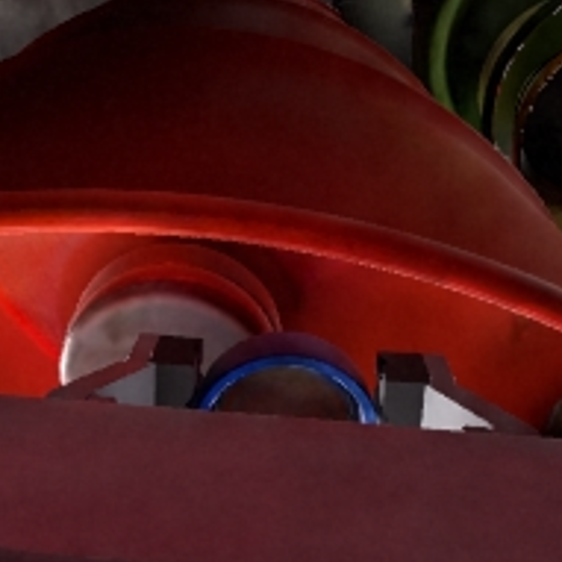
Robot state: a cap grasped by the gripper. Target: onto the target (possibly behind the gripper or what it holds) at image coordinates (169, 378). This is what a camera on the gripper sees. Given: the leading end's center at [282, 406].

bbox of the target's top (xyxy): [59, 279, 277, 470]
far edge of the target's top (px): [168, 470]
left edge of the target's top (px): [59, 373]
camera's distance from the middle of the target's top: 20.0 cm
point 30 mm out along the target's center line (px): [156, 458]
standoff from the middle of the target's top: 10.3 mm
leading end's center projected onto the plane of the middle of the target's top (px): [280, 381]
